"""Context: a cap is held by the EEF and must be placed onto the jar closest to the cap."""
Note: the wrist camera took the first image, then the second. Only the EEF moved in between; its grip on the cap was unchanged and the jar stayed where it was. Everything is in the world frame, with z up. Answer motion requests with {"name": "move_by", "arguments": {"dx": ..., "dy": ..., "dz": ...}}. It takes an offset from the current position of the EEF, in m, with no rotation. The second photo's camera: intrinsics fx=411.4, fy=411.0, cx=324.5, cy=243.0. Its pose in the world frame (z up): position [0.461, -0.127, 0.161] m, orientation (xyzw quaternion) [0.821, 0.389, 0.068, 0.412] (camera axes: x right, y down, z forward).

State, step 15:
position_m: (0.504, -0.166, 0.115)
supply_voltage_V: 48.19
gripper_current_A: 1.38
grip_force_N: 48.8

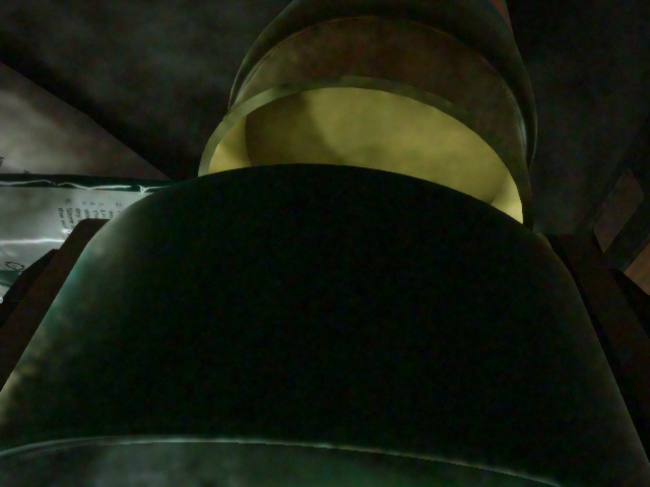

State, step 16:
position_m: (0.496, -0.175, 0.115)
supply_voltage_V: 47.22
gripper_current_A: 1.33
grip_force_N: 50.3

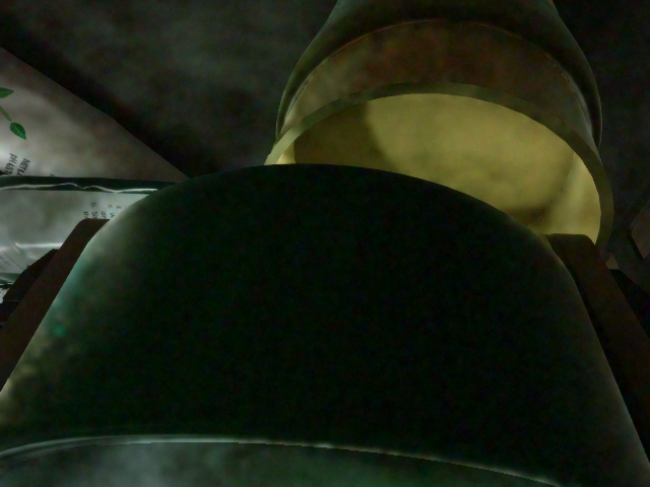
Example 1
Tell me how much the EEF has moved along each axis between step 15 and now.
(-0.008, -0.009, 0.000)
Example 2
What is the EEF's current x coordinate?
0.496 m
